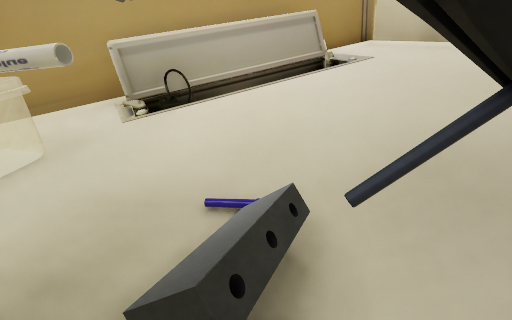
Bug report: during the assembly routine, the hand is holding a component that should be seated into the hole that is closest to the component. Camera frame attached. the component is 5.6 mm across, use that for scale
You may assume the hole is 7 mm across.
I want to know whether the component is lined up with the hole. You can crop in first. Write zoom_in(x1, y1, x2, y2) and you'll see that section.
zoom_in(220, 90, 450, 320)
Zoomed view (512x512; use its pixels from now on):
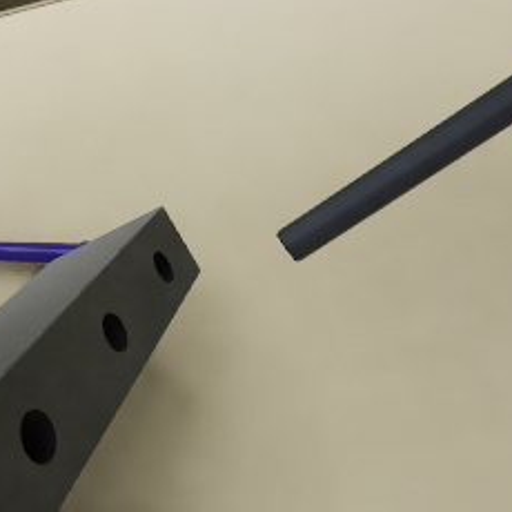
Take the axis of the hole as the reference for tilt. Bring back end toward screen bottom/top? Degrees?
Toward screen bottom, 11°
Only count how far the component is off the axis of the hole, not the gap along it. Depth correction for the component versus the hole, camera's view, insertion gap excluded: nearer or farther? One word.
nearer
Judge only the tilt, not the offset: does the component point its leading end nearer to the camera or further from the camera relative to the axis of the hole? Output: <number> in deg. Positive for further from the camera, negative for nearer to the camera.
-10
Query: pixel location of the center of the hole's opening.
[115, 332]
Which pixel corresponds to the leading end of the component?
[286, 247]
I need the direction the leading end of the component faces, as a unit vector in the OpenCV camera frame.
[-0.76, 0.59, 0.27]
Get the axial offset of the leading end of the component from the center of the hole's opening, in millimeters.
32.6 mm
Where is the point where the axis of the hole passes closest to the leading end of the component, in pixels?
[287, 263]
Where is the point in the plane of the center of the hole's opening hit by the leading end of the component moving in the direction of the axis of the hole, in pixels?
[119, 317]
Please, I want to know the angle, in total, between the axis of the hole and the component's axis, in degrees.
14 degrees
